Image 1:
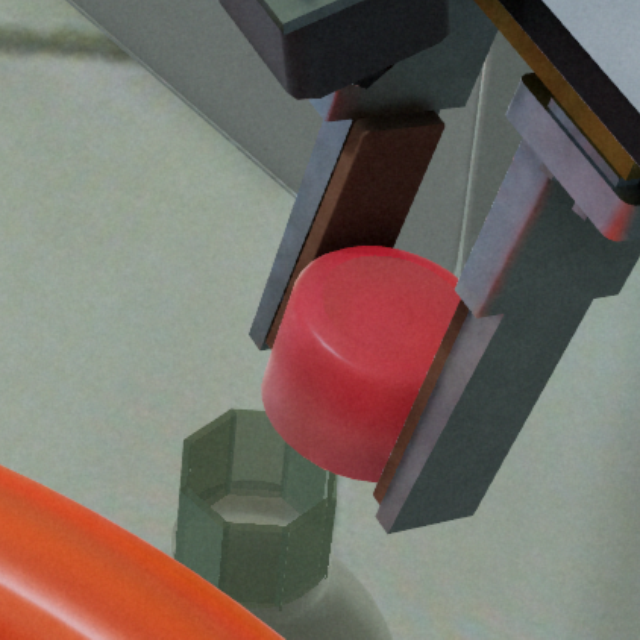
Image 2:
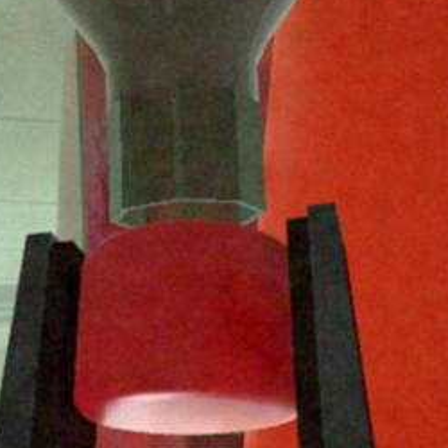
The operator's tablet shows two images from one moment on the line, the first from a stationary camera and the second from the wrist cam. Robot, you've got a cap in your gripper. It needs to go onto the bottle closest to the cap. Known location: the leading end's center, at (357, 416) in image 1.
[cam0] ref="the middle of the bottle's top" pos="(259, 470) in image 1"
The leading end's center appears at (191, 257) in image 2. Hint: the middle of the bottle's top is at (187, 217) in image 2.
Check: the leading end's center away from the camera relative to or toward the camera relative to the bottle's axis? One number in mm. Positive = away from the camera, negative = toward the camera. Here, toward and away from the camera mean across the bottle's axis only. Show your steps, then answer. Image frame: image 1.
Image 1: leading end at (357, 416), bottle at (259, 470)
Image 2: leading end at (191, 257), bottle at (187, 217)
Let g be the gap along the axis, d the offset away from image 1's camera, and s the offset to the right in image 1
s ≈ 14.1 mm
In image 1 it looks 9.5 mm out along the axis: 0.64 g + 0.77 d - 0.02 s = 9.5
In image 2 it looks 5.9 mm out along the axis: 0.98 g - 0.08 d - 0.21 s = 5.9
Solving: g = 9.4 mm, d = 4.9 mm
So: 4.9
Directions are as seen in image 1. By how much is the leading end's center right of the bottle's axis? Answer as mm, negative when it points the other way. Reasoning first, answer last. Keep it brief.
Leading end at (357, 416), bottle at (259, 470)
Gap along the axis ≈ 9.4 mm
Pushed straight on, it lands at (352, 455)
Its miss has a component of 90.4 px right
Scale that way ≈ 6.43 px/mm
Offset = 90.4 / 6.43 = 14.1 mm
So: 14.1
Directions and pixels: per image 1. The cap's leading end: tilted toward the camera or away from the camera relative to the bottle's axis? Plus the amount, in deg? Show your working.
If it were straight, the cap would be seen about 41° from end-on
It's seen about 48° from end-on
Its rear end leans 48 - 41 = 7° away from the camera, so its leading end points toward the camera
So: 7 degrees toward
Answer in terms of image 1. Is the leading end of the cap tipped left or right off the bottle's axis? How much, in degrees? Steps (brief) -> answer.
Leading end at (357, 416)
20 mm back along its center line: (392, 323)
If it were straight, that would be at (368, 329)
The difference has a component of 22.6 px right
At about 6.69 px/mm, that's 22.6 / 6.69 = 3.4 mm
Its rear end leans asin(3.4 / 20) = 10° that way, so its leading end points left
So: 10 degrees left
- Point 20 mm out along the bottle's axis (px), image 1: (267, 384)
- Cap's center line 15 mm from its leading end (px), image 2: (191, 359)
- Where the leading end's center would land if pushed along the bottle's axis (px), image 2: (188, 195)
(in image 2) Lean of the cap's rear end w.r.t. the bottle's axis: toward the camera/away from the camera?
Toward
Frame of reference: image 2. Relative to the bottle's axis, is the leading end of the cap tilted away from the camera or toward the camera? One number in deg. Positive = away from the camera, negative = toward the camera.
11
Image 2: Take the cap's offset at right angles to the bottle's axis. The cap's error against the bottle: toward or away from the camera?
Toward
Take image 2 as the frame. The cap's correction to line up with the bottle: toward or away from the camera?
Away
